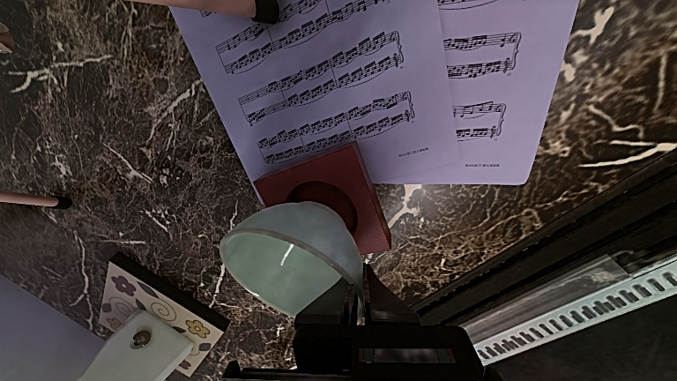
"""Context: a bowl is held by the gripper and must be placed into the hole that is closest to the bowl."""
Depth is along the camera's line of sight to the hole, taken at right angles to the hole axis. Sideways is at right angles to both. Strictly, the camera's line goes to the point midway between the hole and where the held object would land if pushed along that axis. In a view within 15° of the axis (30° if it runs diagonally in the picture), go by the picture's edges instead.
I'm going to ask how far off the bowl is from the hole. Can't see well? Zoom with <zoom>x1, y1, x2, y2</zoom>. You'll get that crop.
<zoom>240, 140, 400, 300</zoom>
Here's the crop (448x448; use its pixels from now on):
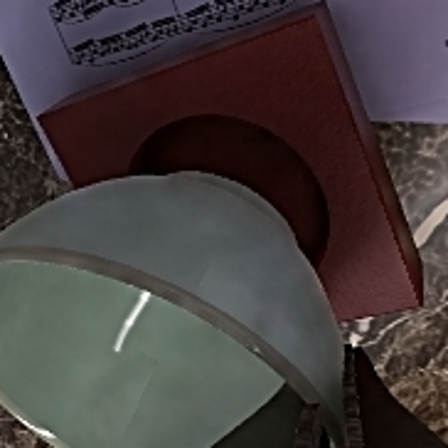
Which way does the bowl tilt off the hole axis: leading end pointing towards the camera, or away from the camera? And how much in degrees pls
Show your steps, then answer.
If it were straight, the bowl would be seen about 36° from end-on
It's seen about 54° from end-on
Its back end leans 54 - 36 = 18° away from the camera, so its leading end points towards the camera
So: 18° towards
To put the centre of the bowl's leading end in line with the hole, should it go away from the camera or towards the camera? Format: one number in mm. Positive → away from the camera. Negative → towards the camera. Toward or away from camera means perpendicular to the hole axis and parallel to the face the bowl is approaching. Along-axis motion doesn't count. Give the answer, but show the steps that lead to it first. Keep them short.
Leading end at [219, 235], hole at [223, 216]
Gap along the axis ≈ 9.4 mm
Pushed straight in, it lands at [226, 220]
Its miss has a component of 2.3 px away from the camera
Scale that way ≈ 2.4 px/mm
Offset = 2.3 / 2.4 = 1.0 mm
So: -1.0
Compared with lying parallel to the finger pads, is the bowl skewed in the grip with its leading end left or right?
Right
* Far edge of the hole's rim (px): [183, 291]
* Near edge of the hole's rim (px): [270, 129]
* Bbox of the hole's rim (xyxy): [123, 114, 329, 306]
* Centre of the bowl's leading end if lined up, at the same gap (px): [215, 230]
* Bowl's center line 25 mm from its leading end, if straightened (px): [195, 278]
